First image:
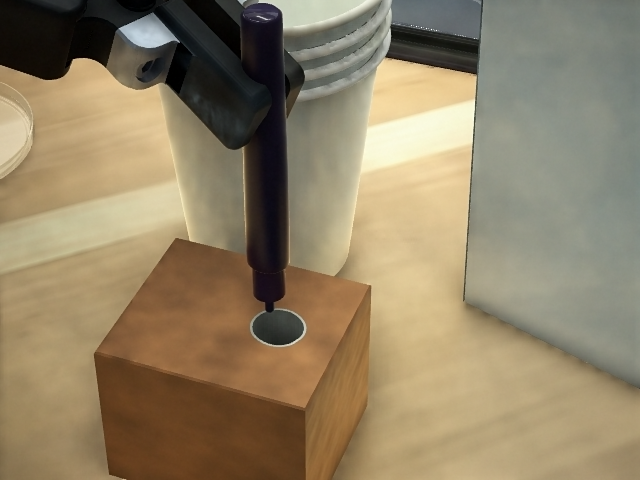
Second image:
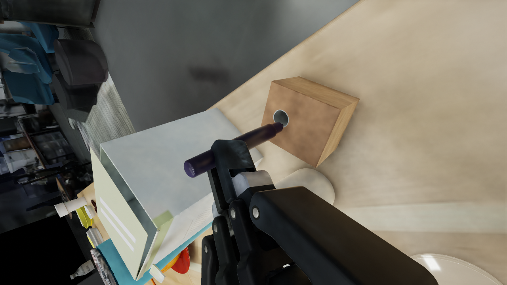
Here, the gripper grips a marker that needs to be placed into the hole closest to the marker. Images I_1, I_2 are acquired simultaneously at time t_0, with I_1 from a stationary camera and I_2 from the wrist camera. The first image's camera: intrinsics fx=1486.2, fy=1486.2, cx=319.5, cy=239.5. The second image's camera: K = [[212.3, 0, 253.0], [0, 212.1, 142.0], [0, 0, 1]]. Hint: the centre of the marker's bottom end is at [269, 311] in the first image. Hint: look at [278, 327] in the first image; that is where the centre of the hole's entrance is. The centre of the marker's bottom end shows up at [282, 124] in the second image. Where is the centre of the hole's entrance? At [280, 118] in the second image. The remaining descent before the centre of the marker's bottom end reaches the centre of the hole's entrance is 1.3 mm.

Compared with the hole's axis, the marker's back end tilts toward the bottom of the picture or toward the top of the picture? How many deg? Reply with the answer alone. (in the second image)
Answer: down, 1°

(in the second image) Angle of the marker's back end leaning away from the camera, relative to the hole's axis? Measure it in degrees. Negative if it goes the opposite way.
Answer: 0

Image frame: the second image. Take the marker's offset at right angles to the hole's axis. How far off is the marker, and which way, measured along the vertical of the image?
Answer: 6 mm toward the bottom

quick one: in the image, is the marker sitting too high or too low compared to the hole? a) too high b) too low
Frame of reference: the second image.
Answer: b
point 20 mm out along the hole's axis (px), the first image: [277, 273]
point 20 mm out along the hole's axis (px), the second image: [267, 124]
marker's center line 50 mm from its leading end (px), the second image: [245, 142]
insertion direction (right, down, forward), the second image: [0.62, -0.30, 0.72]
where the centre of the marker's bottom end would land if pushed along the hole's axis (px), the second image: [283, 124]
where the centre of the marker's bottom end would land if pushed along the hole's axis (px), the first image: [269, 315]
